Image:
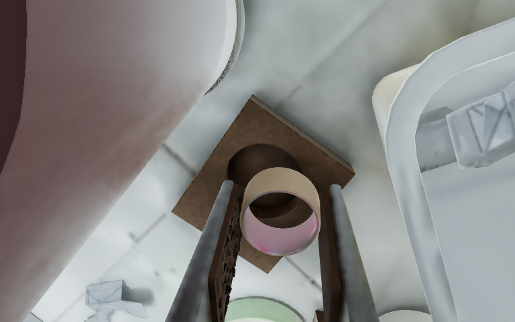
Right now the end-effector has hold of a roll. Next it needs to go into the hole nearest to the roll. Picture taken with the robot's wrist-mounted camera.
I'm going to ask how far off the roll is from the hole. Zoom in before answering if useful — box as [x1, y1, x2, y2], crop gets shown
[160, 100, 370, 310]
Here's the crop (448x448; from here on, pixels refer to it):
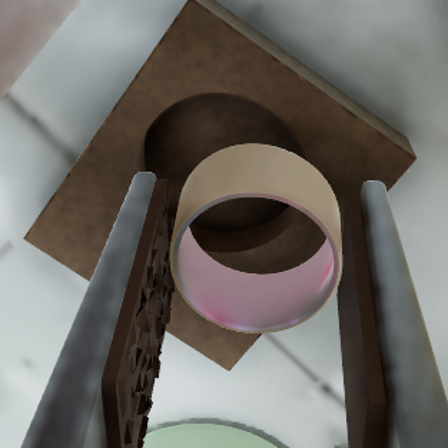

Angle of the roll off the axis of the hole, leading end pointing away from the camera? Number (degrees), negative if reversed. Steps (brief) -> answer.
Leading end at (259, 214)
10 mm back along its center line: (257, 243)
If it were straight, that would be at (258, 237)
The difference has a component of 5.7 px farther from the camera
At about 4.84 px/mm, that's 5.7 / 4.84 = 1.2 mm
Its back end leans asin(1.2 / 10) = 7° that way, so its leading end points closer to the camera
So: -7

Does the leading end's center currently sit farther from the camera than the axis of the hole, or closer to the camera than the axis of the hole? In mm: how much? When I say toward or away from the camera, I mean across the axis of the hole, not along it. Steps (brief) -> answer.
Leading end at (259, 214), hole at (221, 175)
Gap along the axis ≈ 14.1 mm
Pushed straight in, it lands at (260, 185)
Its miss has a component of 6.0 px farther from the camera
Scale that way ≈ 4.3 px/mm
Offset = 6.0 / 4.3 = 1.4 mm
So: Farther, 1.4 mm

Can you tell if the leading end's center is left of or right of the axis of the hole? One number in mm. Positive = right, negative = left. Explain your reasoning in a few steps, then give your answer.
Leading end at (259, 214), hole at (221, 175)
Gap along the axis ≈ 14.1 mm
Pushed straight in, it lands at (260, 185)
Its miss has a component of 39.7 px right
Scale that way ≈ 4.68 px/mm
Offset = 39.7 / 4.68 = 8.5 mm
So: 8.5

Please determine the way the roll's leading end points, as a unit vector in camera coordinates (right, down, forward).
[0.09, -0.44, 0.89]

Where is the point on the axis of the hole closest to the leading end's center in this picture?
(217, 202)
